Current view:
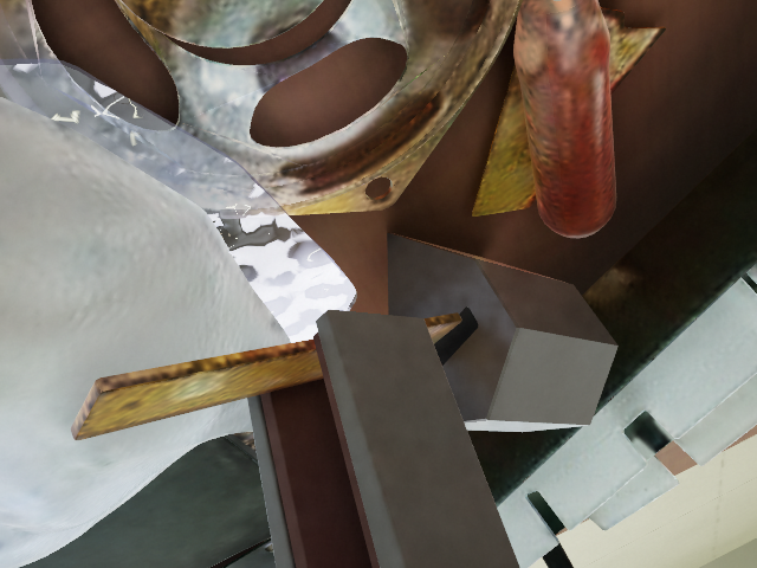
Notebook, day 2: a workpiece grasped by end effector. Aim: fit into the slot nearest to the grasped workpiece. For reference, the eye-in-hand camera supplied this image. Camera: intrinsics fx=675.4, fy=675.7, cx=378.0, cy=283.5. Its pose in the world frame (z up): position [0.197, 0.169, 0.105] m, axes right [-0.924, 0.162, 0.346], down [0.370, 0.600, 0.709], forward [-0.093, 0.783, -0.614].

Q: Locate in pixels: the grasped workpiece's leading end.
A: (440, 333)
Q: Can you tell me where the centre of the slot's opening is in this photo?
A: (446, 344)
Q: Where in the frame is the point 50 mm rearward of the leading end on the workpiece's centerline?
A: (235, 379)
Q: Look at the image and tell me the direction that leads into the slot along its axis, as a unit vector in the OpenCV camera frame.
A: [0.77, 0.16, 0.62]
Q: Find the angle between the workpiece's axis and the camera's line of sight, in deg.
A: 39 degrees
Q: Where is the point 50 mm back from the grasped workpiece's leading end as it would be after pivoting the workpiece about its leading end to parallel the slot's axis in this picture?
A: (214, 297)
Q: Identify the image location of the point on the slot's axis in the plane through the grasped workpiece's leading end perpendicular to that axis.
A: (441, 343)
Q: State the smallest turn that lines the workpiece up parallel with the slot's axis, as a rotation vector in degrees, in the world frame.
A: [11, 11, -4]
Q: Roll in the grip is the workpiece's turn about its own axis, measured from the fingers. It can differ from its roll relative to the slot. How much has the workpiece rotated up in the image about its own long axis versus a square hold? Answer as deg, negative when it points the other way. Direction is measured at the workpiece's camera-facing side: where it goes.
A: 2
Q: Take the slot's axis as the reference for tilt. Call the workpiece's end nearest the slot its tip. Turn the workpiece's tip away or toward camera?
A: toward
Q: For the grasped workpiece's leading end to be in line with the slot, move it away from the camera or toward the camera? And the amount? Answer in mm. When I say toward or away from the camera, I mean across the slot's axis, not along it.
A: Toward, 0.5 mm
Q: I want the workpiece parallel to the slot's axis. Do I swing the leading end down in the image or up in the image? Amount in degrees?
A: Down, 14 degrees
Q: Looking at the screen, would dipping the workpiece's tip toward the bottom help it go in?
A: Yes
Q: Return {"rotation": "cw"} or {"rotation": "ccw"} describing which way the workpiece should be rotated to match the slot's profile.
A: {"rotation": "ccw"}
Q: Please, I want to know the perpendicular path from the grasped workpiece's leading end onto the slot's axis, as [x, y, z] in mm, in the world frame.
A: [0.8, 0.8, 1.8]
